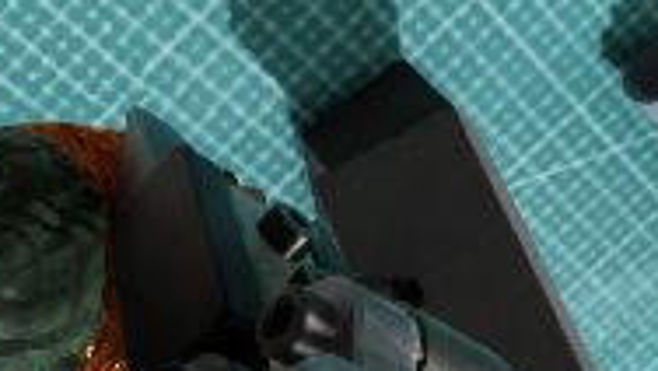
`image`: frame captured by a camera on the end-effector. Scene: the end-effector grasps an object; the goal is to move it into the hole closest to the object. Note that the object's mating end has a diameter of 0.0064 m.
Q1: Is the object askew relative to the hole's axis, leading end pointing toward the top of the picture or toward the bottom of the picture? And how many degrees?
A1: up, 8°
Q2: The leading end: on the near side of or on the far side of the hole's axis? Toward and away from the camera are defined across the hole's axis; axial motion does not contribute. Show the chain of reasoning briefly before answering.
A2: Leading end at (379, 292), hole at (403, 293)
Gap along the axis ≈ 2.4 mm
Pushed straight in, it lands at (384, 294)
Its miss has a component of 17.6 px to the far side
Scale that way ≈ 4.94 px/mm
Offset = 17.6 / 4.94 = 3.6 mm
Answer: far side
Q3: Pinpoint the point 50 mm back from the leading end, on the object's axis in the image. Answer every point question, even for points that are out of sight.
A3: (243, 284)
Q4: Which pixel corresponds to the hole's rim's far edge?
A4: (385, 286)
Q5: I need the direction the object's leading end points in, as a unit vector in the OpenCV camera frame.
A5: [0.59, 0.14, 0.80]
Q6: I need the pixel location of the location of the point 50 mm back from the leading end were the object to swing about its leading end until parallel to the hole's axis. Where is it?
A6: (273, 250)
